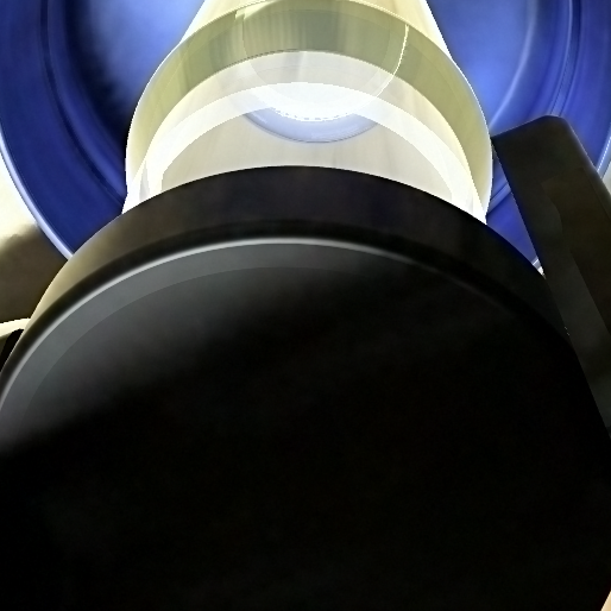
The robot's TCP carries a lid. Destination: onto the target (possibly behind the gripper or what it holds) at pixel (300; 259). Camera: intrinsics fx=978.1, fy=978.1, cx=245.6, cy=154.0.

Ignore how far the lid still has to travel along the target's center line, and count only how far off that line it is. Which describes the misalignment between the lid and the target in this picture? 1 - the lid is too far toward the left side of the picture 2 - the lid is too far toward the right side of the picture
2
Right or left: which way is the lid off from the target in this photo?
It's off to the right.
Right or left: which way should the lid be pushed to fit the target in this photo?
It should be pushed to the left.
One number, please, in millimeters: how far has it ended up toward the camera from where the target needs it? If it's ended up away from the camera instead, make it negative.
-4 mm
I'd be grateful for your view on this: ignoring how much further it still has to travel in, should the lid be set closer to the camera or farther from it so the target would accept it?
closer
